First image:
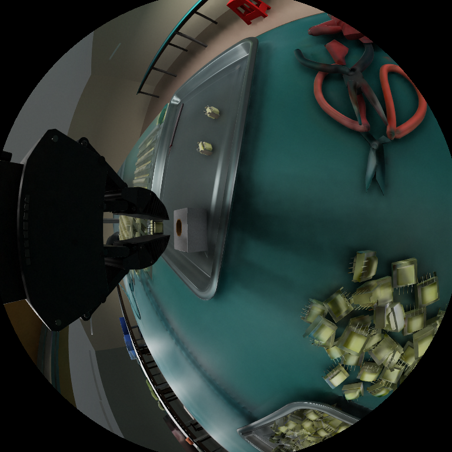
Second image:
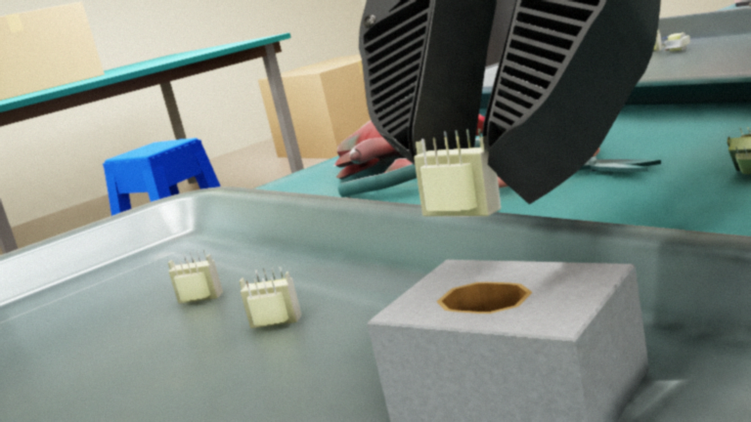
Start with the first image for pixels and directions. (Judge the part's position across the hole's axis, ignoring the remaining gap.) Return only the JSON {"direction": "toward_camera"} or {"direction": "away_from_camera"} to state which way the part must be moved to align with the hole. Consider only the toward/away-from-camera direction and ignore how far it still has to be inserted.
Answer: {"direction": "toward_camera"}
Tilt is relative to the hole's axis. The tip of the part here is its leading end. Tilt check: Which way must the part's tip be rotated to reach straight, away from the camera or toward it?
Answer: The tip must be rotated 6° toward the camera.
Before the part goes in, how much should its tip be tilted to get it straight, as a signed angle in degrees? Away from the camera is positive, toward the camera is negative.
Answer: -6°
